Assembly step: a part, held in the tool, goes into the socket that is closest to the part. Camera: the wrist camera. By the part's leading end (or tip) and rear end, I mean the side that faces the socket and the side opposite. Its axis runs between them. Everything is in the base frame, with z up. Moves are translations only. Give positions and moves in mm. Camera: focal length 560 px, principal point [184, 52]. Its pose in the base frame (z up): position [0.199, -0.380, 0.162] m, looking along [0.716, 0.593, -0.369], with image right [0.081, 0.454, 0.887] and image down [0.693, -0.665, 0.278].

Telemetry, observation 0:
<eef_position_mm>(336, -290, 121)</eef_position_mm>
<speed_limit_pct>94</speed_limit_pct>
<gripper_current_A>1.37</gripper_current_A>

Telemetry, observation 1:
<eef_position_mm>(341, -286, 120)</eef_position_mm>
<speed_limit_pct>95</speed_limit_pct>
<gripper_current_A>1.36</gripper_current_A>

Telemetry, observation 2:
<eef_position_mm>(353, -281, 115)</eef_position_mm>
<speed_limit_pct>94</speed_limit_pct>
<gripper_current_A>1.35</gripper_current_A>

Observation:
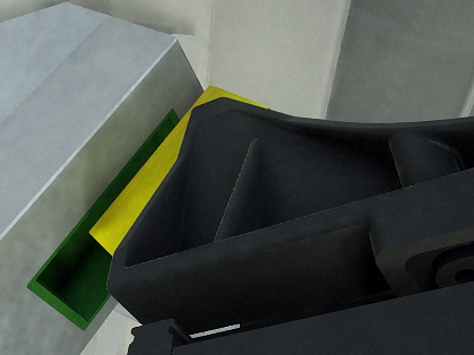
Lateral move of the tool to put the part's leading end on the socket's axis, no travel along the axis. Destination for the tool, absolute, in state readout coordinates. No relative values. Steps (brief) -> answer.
Now at (353, -281, 115)
Move by (6, -17, -3)
x: 353 + 6 = 359
y: -281 - 17 = -298
z: 115 - 3 = 112
Answer: (359, -298, 112)
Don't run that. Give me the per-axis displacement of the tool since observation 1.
(12, 5, -5)
